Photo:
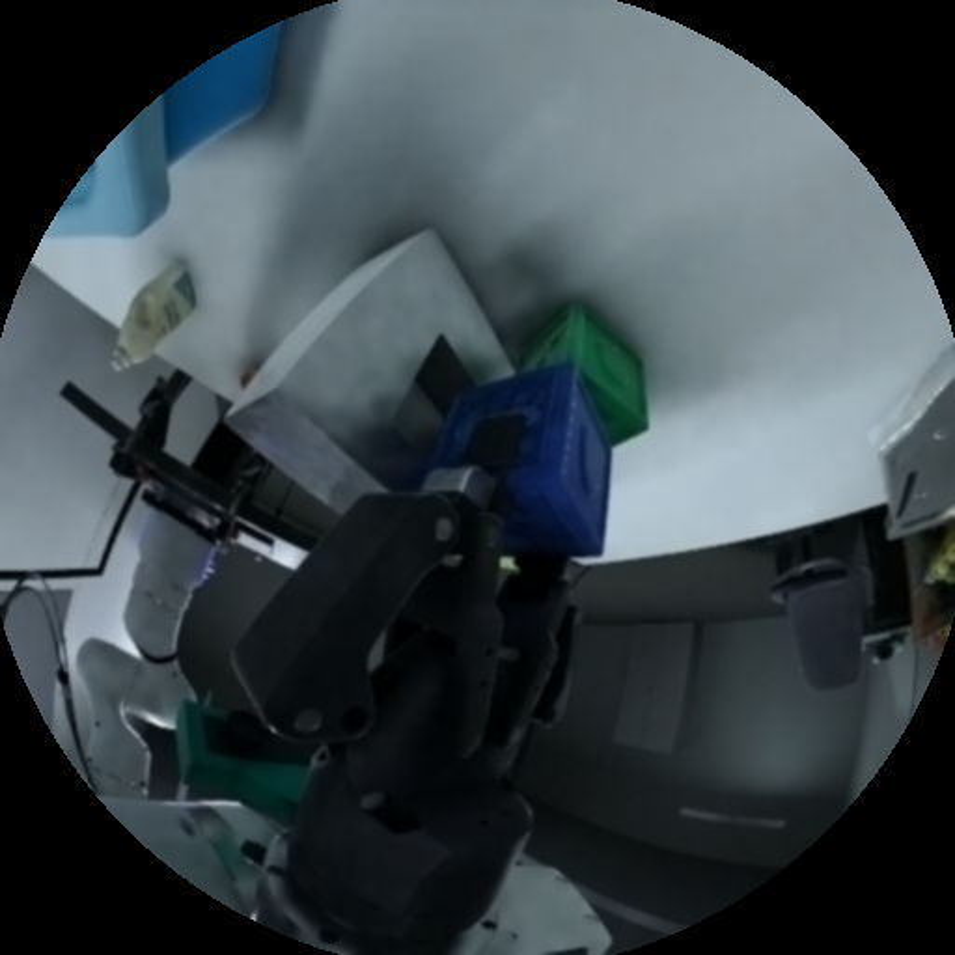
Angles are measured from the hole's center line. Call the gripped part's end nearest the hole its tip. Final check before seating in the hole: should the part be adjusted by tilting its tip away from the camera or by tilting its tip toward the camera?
It should be adjusted by tilting its tip 4° toward the camera.

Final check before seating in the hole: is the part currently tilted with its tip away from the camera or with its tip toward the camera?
It is tilted with its tip 4° away from the camera.

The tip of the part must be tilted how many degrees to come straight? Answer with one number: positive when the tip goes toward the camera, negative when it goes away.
+4°

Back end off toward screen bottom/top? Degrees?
Toward screen top, 4°

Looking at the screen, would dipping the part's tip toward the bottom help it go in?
No

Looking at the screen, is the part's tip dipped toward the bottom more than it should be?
Yes

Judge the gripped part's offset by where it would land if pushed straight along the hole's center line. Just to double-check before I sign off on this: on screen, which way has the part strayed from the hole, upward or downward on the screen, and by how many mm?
Downward, 27 mm

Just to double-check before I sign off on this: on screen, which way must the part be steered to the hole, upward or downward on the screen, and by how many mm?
Upward, 27 mm

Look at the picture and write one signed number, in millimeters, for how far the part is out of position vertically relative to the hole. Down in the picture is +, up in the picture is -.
+27 mm
